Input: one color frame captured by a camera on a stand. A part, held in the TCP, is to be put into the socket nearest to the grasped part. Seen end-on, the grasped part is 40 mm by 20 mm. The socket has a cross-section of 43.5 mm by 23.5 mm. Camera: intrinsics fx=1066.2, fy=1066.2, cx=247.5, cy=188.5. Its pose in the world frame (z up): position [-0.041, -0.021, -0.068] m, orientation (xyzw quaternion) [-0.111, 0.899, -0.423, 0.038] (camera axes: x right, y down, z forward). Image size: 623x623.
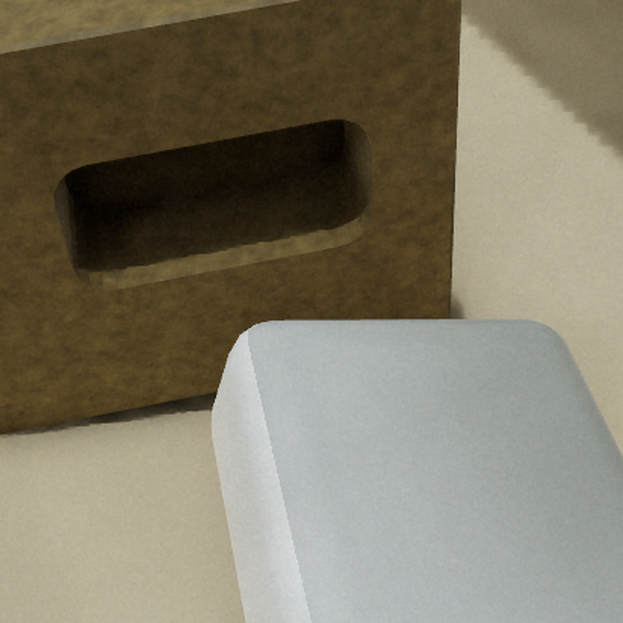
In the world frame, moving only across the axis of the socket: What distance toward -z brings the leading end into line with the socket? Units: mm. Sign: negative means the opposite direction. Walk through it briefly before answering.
Move to the right ≈ -14.3 mm, along [-0.89, -0.38, 0.25]
Move further from the camera ≈ -0.9 mm, along [-0.23, -0.10, -0.97]
z: -14.3 × 0.25 + -0.9 × -0.97 = -2.7 mm
Answer: 2.7
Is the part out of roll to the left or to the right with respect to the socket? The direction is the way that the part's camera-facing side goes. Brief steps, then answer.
Across its leading end, its midline runs from (225,360) to (522,355)
Matched to the socket, that would run from (223,390) to (533,326)
So it's rolled about 17° to the right
Answer: right
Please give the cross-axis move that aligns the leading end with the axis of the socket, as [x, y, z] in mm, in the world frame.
[12.9, 5.5, -2.6]
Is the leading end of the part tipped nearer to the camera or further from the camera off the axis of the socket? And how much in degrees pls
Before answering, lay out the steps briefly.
If it were straight, the part would be seen about 52° from end-on
It's seen about 55° from end-on
Its tail end leans 55 - 52 = 3° further from the camera, so its leading end points nearer to the camera
Answer: 3° nearer
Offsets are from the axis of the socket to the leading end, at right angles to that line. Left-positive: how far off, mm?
-14.3 mm
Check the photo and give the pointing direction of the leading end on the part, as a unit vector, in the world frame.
[0.40, -0.91, 0.06]
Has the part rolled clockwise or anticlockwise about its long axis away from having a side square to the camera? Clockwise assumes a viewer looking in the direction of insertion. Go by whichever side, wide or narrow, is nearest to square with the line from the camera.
clockwise
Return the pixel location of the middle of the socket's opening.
(219,208)
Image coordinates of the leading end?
(379,358)
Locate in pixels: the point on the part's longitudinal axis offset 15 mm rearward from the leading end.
(417,470)
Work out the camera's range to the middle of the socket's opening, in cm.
14.8 cm
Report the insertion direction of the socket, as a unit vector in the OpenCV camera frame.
[-0.17, -0.63, 0.75]
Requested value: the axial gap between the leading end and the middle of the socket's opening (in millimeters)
31.9
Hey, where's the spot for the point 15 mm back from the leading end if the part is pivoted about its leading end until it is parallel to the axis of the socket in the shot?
(416,465)
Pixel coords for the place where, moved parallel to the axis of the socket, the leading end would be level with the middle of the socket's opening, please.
(319,184)
